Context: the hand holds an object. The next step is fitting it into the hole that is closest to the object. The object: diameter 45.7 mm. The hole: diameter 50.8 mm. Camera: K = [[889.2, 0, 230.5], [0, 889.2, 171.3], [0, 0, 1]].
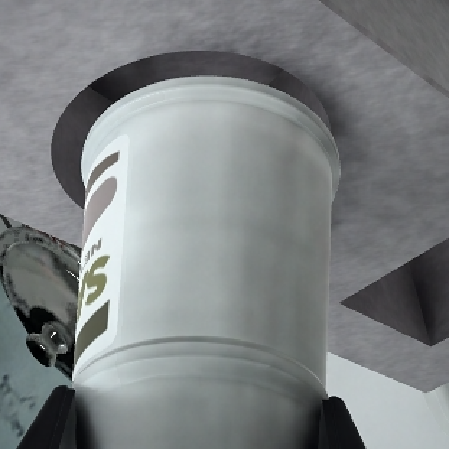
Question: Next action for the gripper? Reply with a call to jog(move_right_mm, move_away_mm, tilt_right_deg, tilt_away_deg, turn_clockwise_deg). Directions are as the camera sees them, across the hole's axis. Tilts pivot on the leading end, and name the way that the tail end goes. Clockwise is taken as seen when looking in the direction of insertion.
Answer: jog(-3.1, 0.5, 6, 1, 0)
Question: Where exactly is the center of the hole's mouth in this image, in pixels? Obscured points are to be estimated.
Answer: (192, 155)
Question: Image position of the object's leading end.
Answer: (211, 168)
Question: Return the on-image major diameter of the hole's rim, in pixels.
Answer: 281
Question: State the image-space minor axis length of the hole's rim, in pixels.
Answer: 187
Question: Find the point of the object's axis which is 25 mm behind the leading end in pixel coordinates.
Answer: (206, 285)
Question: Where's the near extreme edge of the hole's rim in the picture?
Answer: (181, 51)
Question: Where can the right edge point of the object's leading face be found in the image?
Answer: (339, 166)
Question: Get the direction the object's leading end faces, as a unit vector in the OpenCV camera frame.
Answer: [0.01, -0.75, 0.66]
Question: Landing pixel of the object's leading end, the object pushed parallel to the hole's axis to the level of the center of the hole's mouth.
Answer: (209, 152)
